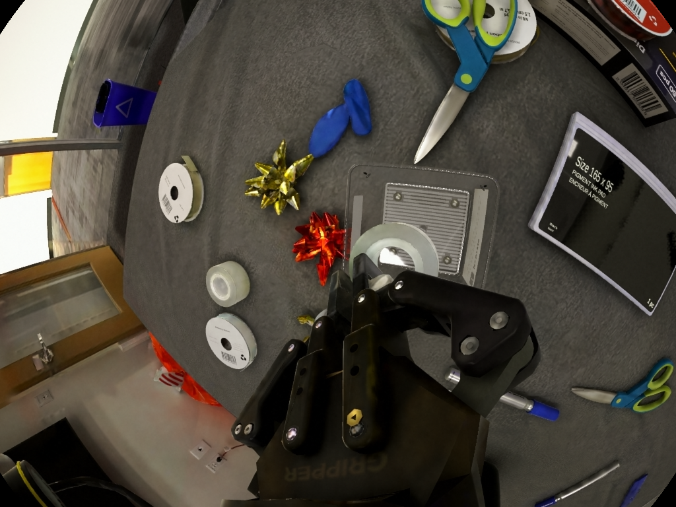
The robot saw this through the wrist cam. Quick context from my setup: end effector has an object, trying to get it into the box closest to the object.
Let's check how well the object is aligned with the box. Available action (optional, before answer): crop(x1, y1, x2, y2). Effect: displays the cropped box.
crop(280, 80, 560, 360)
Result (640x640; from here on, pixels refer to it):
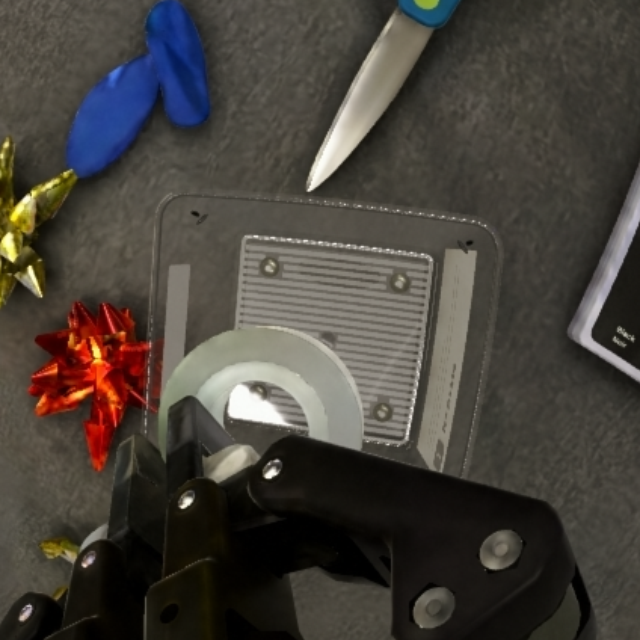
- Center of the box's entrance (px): [311, 376]
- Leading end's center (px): [269, 421]
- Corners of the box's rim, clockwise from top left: [161, 194], [498, 228], [441, 555], [142, 501]
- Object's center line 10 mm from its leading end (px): [262, 427]
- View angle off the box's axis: 12°
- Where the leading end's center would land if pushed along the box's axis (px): [272, 415]

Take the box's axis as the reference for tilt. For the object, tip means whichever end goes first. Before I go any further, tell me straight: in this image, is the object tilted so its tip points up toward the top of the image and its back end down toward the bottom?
No

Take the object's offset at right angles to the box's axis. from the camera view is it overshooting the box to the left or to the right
to the left

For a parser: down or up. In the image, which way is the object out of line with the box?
down

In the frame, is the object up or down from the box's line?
It's down from the line in the frame.

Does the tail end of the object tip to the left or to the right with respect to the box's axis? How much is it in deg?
1° left
